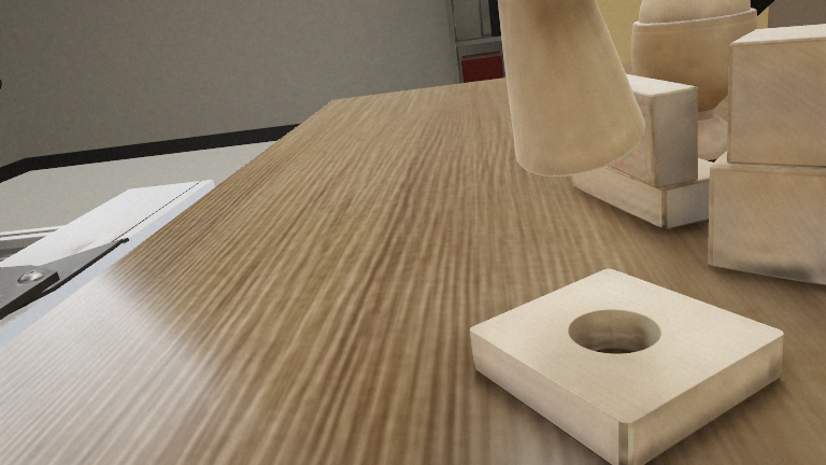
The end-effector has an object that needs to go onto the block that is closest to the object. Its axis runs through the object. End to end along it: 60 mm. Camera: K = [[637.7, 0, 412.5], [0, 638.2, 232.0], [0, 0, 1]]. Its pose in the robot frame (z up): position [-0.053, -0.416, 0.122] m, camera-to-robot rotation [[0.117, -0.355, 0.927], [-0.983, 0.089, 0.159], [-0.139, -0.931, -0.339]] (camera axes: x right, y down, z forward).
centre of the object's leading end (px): (578, 140)
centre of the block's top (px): (615, 330)
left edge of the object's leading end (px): (516, 153)
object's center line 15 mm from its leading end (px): (560, 69)
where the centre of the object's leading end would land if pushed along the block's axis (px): (588, 323)
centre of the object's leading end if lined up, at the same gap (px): (609, 141)
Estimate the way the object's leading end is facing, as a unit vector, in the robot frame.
[0.26, -0.19, -0.95]
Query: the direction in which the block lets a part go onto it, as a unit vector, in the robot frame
[0.00, 0.00, -1.00]
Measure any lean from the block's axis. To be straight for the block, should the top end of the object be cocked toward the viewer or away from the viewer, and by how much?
Away from the viewer, 17°
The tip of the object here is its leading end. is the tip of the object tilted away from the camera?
yes
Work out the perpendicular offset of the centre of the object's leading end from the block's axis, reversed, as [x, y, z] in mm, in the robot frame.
[-3.6, -5.1, 0.0]
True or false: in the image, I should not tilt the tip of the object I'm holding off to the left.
False
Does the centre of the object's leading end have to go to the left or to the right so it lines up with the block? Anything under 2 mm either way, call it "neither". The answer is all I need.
right
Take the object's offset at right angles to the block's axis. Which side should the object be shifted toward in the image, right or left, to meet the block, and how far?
Right, 5.5 mm
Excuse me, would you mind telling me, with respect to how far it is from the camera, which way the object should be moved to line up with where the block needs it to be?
Nearer the camera
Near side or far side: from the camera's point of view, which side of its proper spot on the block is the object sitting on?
Far side
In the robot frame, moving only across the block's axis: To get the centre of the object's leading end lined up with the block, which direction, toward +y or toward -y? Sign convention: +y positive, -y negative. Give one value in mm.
-5.1
